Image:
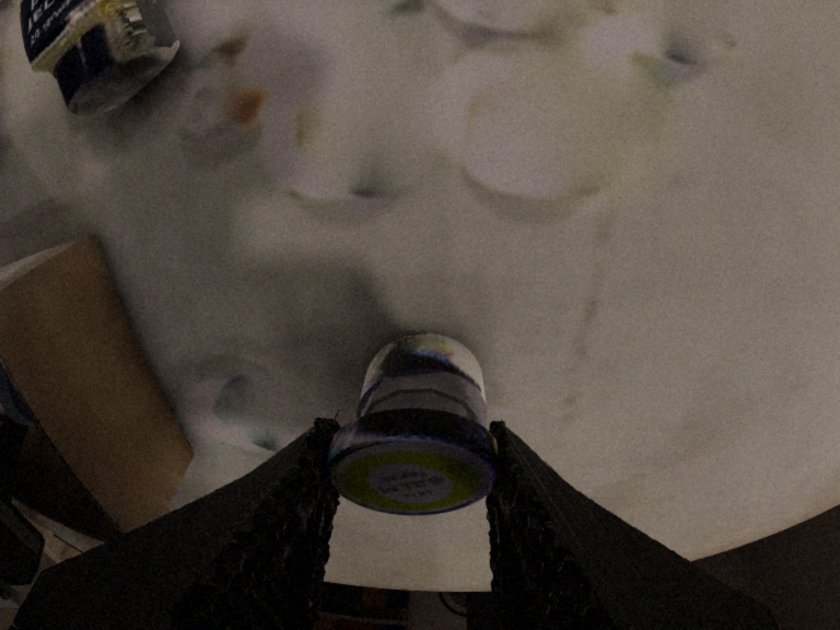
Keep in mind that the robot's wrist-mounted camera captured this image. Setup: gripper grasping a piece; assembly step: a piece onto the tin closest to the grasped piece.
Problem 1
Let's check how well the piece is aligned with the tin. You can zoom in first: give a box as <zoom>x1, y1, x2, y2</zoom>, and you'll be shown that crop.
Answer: <zoom>300, 250, 620, 570</zoom>
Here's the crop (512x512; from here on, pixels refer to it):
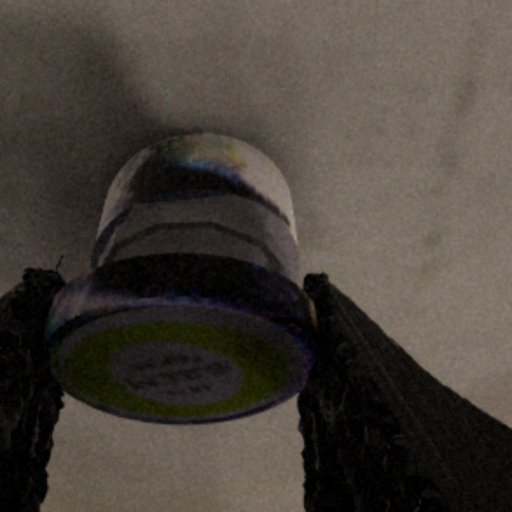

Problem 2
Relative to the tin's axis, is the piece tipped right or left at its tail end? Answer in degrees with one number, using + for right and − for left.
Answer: 1

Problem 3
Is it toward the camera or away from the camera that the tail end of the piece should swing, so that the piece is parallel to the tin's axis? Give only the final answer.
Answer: toward

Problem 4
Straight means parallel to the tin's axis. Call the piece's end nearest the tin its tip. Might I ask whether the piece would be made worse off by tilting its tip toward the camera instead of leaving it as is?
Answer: Yes

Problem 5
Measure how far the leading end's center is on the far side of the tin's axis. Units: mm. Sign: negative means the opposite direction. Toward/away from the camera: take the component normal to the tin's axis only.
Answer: -9

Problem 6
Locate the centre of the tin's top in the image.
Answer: (192, 295)

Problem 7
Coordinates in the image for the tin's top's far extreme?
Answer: (188, 354)

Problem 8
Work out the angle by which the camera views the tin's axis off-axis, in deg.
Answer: 47°

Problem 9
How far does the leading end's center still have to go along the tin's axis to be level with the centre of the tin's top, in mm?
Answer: 17 mm

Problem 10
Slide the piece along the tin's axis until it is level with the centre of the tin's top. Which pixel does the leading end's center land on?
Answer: (185, 258)
